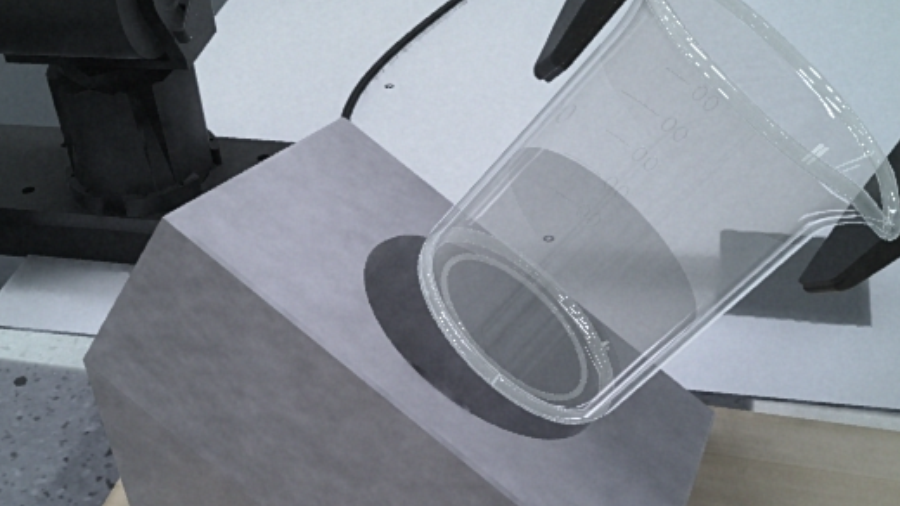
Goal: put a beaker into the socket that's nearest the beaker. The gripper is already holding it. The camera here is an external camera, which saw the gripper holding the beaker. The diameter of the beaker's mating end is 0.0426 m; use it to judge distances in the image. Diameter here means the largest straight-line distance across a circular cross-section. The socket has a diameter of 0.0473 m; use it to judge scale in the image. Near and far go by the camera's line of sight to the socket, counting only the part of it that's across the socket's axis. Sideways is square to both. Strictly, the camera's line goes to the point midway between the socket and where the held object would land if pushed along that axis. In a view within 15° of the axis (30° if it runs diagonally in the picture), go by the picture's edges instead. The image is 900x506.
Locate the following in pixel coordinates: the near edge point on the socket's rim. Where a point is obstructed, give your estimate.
(435, 388)

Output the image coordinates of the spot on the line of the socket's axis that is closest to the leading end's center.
(494, 317)

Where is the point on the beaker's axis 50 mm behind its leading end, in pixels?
(726, 118)

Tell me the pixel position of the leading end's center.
(511, 328)

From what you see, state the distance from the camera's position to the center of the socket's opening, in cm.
20.7 cm

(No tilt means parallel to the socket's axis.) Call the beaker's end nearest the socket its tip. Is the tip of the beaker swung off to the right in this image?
No.

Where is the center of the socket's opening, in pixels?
(483, 331)

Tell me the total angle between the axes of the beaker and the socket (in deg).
6 deg
